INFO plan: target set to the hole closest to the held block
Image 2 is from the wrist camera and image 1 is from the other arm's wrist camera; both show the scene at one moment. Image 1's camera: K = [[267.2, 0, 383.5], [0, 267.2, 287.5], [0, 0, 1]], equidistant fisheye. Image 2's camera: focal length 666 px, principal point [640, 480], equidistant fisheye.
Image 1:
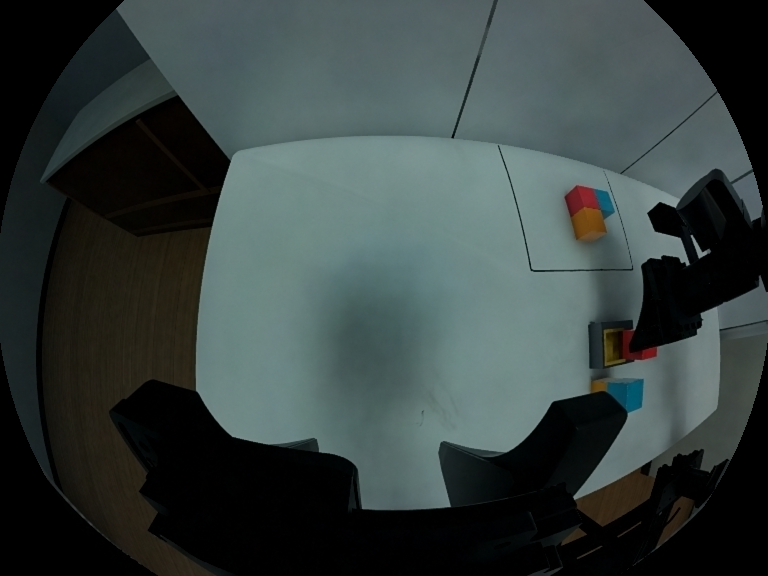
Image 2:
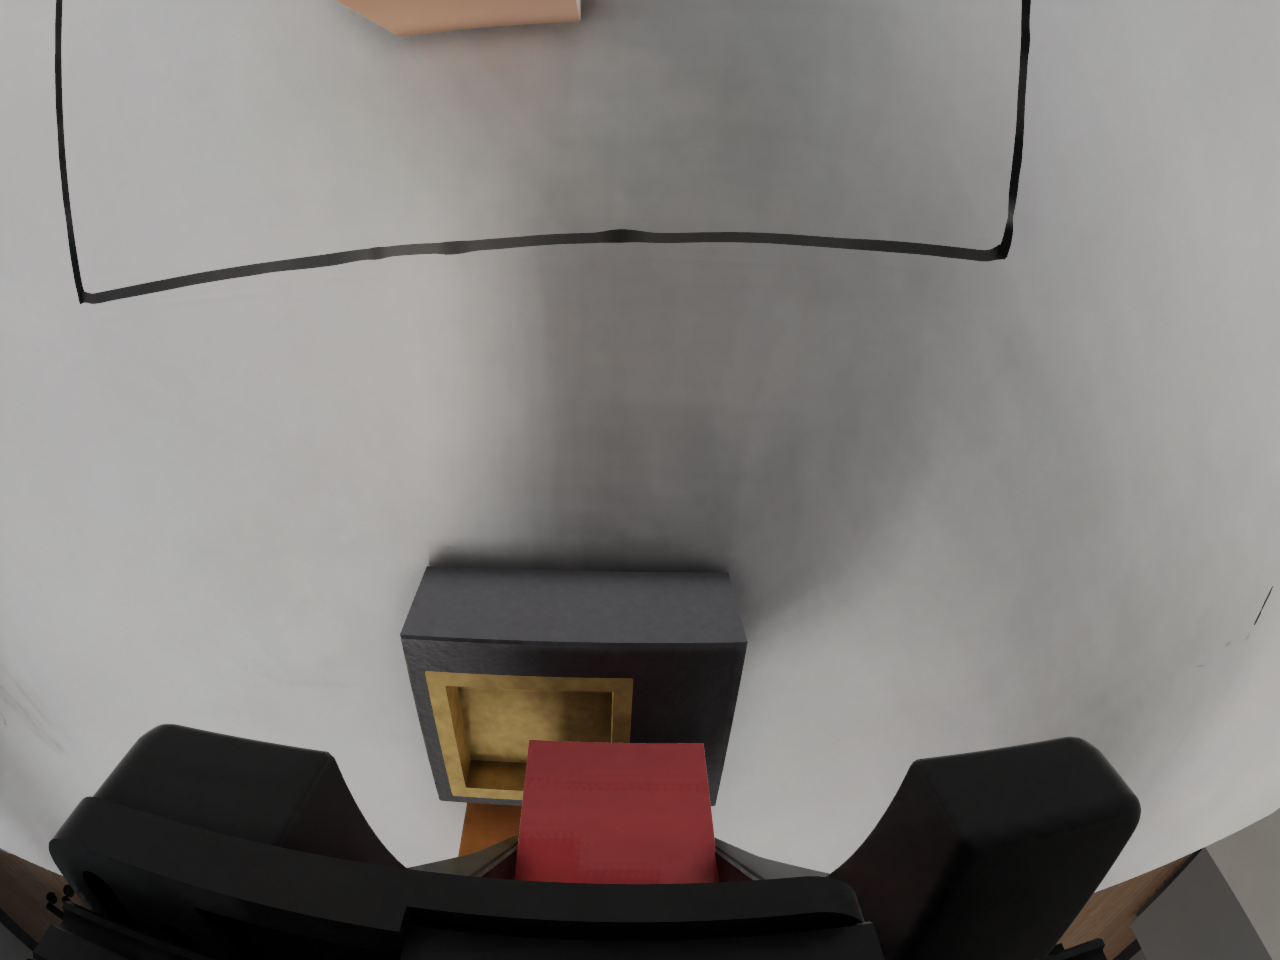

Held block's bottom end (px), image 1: [630, 343]
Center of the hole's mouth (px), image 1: [615, 346]
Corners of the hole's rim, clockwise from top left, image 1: [605, 332], [622, 330], [623, 358], [606, 362]
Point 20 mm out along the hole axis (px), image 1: [624, 345]
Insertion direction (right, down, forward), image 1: [0.01, 0.22, 0.98]
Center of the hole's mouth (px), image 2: [533, 745]
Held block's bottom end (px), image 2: [614, 789]
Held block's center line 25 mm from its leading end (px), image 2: [614, 877]
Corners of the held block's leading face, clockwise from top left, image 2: [529, 739], [703, 742], [686, 827], [539, 825]
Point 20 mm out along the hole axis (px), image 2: [527, 804]
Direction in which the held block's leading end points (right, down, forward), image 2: [-0.03, -0.50, 0.86]
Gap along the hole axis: 15.2 mm
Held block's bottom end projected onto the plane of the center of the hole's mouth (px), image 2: [613, 744]
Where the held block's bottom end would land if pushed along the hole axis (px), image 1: [623, 344]

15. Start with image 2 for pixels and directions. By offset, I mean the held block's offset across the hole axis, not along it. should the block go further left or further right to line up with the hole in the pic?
further left

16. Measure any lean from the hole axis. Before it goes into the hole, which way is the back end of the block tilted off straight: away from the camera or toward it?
The back end is tilted 4° away from the camera.

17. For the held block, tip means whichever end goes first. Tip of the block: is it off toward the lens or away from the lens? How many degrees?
Toward the lens, 4°

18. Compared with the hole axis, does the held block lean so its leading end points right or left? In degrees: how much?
Right, 1°

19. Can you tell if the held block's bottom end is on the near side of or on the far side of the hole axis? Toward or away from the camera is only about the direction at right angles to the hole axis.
Near side

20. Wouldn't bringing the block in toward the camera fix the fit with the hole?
No

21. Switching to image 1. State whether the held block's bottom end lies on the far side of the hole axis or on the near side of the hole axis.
Far side
